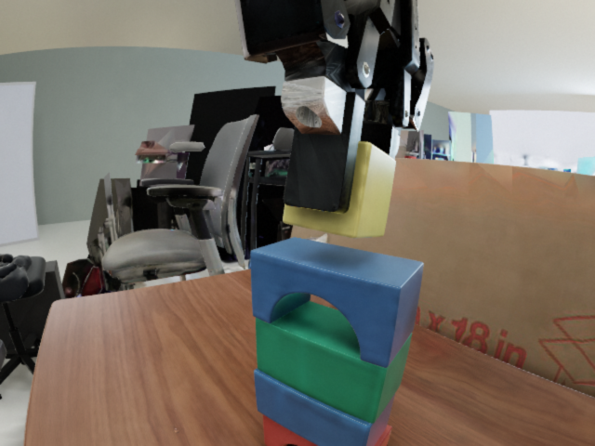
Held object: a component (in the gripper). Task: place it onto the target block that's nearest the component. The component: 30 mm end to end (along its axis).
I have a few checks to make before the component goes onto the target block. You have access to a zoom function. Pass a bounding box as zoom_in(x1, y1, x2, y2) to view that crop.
zoom_in(190, 60, 540, 410)
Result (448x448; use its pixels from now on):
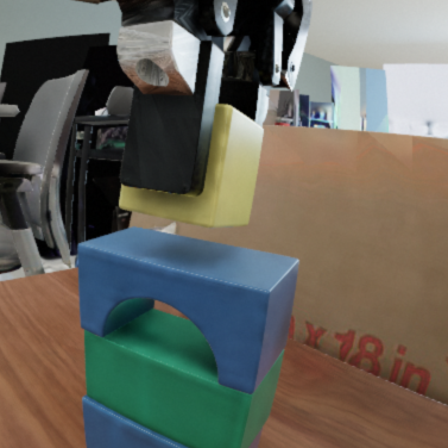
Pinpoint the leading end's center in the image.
[186, 218]
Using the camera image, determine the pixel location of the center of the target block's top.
[186, 251]
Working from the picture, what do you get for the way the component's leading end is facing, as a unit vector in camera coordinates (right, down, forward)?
[-0.15, 0.98, 0.08]
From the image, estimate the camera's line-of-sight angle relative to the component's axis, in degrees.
85°
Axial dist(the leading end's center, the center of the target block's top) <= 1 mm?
no
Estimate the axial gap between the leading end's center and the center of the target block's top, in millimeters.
9.6 mm
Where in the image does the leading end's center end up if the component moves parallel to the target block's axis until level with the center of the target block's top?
[184, 250]
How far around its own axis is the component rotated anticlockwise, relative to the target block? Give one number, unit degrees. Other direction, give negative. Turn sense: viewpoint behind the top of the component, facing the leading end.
1
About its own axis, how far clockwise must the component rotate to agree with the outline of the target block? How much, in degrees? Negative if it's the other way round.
1
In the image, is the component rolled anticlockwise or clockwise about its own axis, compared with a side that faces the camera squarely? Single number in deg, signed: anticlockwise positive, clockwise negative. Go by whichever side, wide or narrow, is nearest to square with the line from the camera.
-27
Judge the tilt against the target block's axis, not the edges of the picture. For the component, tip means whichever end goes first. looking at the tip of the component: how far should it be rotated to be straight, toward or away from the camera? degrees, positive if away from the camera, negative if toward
+7°
